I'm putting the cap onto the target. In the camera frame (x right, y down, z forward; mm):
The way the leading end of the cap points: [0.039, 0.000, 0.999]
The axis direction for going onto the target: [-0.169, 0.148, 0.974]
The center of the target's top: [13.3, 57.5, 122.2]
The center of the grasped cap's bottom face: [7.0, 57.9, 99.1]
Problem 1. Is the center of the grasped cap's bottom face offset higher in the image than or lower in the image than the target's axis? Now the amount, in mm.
3.9 mm lower

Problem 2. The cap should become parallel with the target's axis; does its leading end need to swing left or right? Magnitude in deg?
12° left

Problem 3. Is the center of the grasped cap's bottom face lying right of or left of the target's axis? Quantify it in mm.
10.1 mm left

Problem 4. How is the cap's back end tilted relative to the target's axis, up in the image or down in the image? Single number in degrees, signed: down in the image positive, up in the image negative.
9
